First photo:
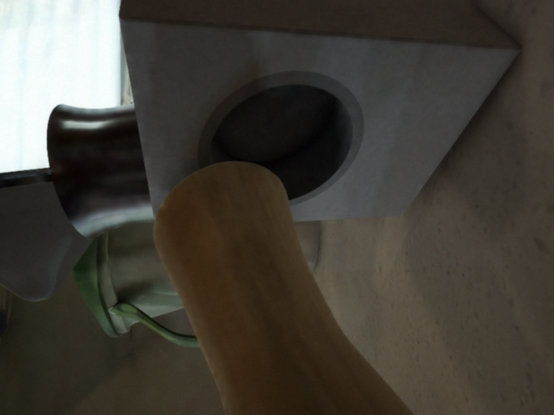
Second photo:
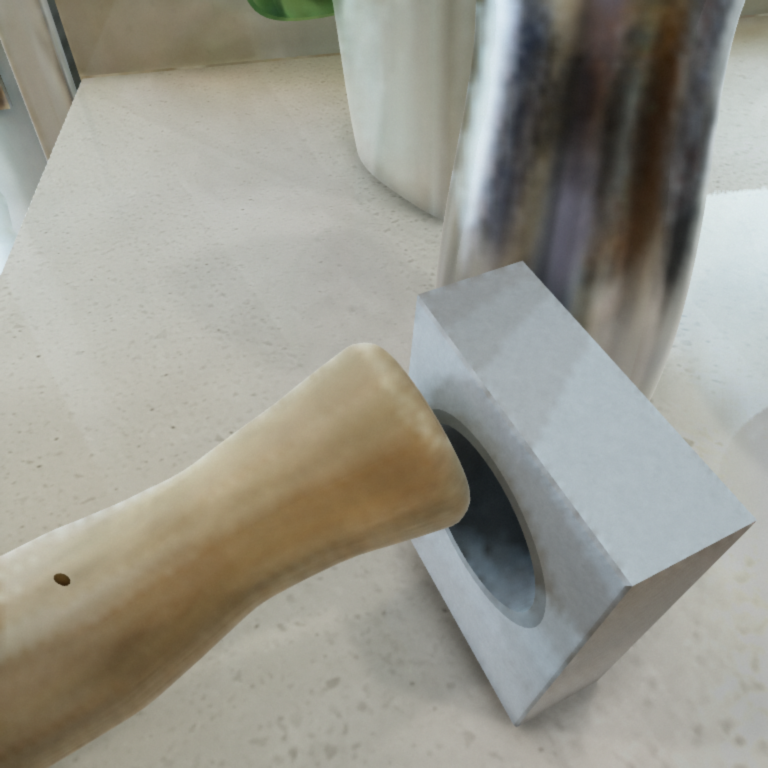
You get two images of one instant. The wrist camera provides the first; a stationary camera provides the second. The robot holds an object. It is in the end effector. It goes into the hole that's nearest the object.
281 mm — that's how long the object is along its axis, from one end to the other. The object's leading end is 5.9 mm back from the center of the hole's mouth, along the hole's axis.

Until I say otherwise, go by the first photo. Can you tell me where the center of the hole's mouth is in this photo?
(281, 153)
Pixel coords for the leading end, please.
(218, 209)
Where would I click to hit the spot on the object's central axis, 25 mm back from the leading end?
(246, 276)
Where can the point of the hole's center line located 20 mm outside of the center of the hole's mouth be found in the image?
(295, 207)
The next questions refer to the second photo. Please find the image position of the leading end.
(422, 420)
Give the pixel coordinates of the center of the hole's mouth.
(475, 516)
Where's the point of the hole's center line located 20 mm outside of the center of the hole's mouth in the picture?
(398, 550)
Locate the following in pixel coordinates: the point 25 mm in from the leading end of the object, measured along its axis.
(324, 478)
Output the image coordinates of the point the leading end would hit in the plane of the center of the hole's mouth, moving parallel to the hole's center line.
(445, 411)
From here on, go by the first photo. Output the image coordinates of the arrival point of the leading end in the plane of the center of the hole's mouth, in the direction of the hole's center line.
(216, 195)
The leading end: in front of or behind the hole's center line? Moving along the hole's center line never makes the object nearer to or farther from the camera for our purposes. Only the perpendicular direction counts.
behind
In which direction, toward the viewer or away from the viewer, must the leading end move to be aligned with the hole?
toward
